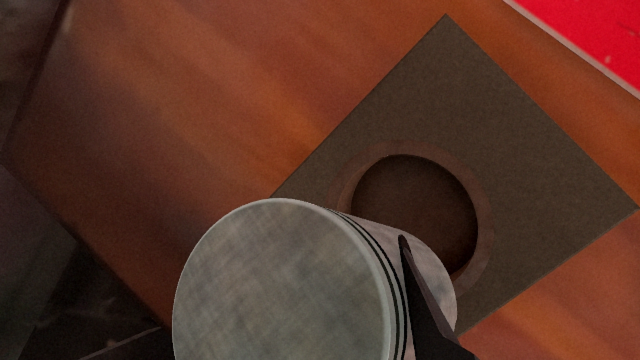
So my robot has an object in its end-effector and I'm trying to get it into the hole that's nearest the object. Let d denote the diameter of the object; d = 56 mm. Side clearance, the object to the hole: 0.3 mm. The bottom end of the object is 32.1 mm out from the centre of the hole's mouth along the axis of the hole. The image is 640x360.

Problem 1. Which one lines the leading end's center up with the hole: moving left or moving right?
right
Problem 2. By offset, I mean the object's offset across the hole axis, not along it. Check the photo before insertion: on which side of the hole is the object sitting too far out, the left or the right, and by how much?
The left, 1 mm
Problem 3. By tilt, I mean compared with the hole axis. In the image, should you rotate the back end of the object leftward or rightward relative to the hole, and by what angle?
Rightward, 3°
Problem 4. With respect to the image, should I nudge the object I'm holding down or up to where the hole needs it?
up
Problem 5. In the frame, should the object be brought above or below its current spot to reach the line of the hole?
Above
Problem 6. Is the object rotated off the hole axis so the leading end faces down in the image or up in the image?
down
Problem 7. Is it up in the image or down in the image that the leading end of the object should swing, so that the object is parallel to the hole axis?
up
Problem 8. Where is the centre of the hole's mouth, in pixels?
(402, 226)
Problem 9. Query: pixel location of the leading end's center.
(373, 307)
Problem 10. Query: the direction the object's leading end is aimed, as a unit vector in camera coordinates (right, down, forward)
[0.43, 0.17, 0.89]
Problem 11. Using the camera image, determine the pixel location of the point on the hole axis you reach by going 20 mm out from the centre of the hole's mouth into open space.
(388, 238)
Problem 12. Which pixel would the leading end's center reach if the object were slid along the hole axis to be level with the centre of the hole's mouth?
(398, 278)
